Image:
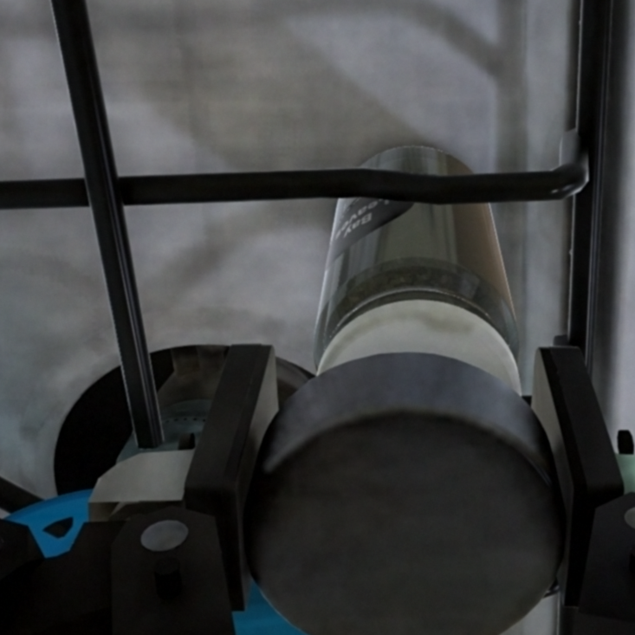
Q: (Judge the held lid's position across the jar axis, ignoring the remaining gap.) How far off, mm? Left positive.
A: 2 mm
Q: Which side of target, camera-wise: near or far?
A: Near.
